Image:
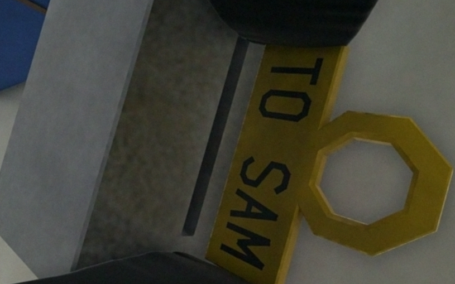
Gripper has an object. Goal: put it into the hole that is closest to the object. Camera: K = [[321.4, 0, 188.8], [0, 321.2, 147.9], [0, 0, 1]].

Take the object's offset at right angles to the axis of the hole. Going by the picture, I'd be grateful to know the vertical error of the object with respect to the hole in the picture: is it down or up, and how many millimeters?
Down, 2.6 mm
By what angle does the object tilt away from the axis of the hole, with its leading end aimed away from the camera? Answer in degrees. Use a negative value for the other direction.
0.1
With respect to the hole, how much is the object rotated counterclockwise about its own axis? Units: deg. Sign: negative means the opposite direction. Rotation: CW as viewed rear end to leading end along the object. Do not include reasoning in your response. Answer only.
-0.4
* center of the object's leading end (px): (239, 150)
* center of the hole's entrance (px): (216, 134)
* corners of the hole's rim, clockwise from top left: (240, 27), (250, 37), (193, 236), (180, 236)
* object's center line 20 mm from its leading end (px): (329, 172)
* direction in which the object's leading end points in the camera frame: [-0.73, -0.20, 0.66]
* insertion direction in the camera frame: [-0.73, -0.20, 0.66]
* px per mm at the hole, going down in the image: 4.2
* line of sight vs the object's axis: 57.6°
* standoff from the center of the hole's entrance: 7.5 mm
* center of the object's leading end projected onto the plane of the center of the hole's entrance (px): (213, 144)
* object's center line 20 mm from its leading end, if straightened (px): (329, 173)
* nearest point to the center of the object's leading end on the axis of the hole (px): (242, 139)
